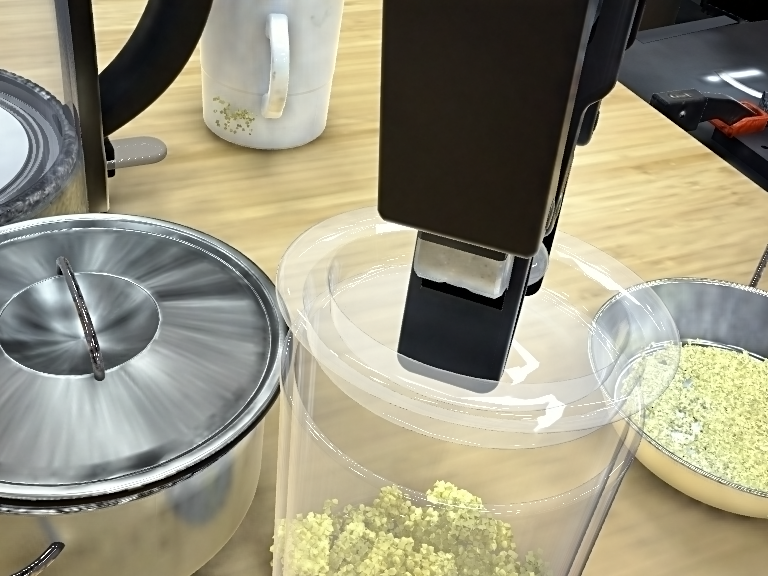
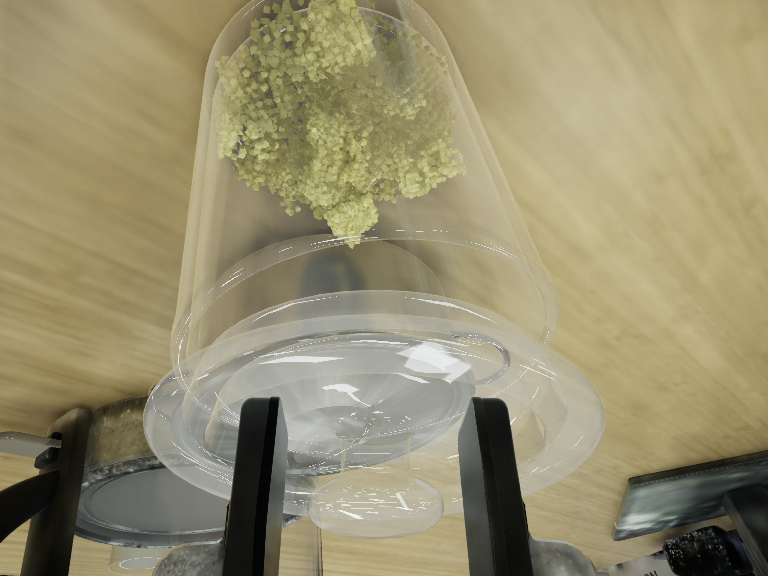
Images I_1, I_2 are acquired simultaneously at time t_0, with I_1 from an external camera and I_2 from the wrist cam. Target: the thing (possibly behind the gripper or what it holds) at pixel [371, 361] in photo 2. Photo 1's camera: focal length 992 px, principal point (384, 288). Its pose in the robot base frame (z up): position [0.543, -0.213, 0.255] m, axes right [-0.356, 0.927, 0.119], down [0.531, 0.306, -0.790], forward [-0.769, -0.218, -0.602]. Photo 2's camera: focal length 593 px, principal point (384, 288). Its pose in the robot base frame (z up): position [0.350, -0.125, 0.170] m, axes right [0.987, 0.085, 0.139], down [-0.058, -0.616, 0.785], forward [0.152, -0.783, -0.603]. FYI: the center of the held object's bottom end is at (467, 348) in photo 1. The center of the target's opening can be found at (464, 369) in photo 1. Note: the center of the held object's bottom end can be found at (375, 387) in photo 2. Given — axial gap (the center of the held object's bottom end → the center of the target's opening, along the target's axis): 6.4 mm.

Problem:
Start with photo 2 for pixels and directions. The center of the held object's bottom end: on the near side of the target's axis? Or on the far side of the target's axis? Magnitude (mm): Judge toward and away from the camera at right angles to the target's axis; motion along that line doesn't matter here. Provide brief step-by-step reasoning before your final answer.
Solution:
Photo 2: leading end at (375, 387), target at (371, 361)
Photo 1: leading end at (467, 348), target at (464, 369)
Let g be the gap along the axis, d the offset away from photo 2's camera, and s the offset to the right in photo 2
s ≈ 0.0 mm
In photo 2 it looks 5.7 mm out along the axis: 0.86 g + 0.5 d = 5.7
In photo 1 it looks -0.4 mm across the axis (right is positive): -1.0 d - 0.01 s = -0.4
Solving: g = 6.4 mm, d = 0.4 mm
Answer: 0.4 mm to the far side

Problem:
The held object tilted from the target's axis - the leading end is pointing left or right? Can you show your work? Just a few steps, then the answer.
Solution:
Leading end at (375, 387)
20 mm back along its center line: (375, 477)
If it were straight, that would be at (388, 476)
The difference has a component of 12.9 px left
At about 5.01 px/mm, that's 12.9 / 5.01 = 2.6 mm
Its rear end leans asin(2.6 / 20) = 7° that way, so its leading end points right
Answer: Right

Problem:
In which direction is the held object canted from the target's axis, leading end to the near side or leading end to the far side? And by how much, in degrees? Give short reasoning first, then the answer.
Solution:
If it were straight, the held object would be seen about 62° from end-on
It's seen about 63° from end-on
Its rear end leans 63 - 62 = 1° to the far side, so its leading end points to the near side
Answer: 1° to the near side
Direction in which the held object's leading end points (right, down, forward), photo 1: [-0.15, 0.86, 0.49]
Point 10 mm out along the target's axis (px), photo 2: (377, 401)
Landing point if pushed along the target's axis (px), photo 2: (371, 362)
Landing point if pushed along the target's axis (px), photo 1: (462, 368)

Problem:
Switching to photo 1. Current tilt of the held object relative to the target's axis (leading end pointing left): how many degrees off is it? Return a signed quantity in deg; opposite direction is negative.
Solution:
0

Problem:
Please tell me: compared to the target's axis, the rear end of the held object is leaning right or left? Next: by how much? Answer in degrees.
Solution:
0°
